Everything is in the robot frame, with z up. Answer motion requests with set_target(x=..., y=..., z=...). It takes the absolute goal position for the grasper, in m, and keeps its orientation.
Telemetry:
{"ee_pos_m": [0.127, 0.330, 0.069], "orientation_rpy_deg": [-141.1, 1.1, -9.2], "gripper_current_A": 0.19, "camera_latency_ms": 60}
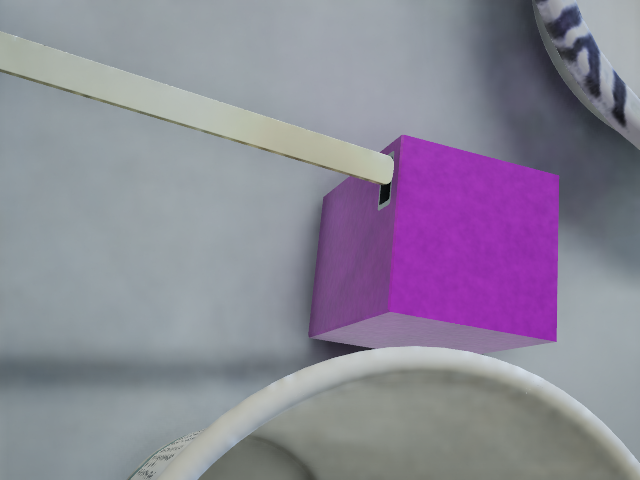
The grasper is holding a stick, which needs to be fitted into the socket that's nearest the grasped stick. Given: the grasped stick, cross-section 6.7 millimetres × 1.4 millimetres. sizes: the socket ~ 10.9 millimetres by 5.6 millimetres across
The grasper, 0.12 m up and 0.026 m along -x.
set_target(x=0.101, y=0.330, z=0.189)
